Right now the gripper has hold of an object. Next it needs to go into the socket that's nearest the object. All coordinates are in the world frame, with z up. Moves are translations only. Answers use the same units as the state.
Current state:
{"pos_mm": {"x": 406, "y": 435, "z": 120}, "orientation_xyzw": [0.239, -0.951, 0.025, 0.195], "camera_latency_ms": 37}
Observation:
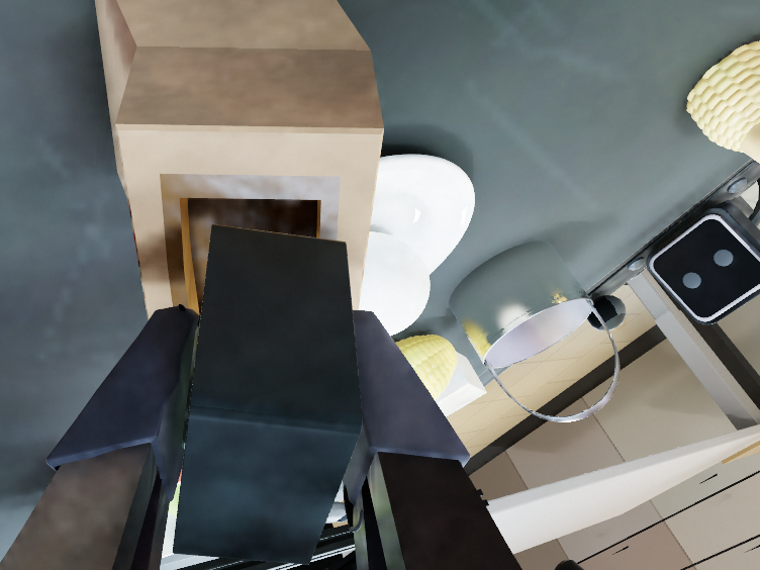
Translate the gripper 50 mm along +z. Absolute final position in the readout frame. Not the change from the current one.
{"x": 406, "y": 435, "z": 170}
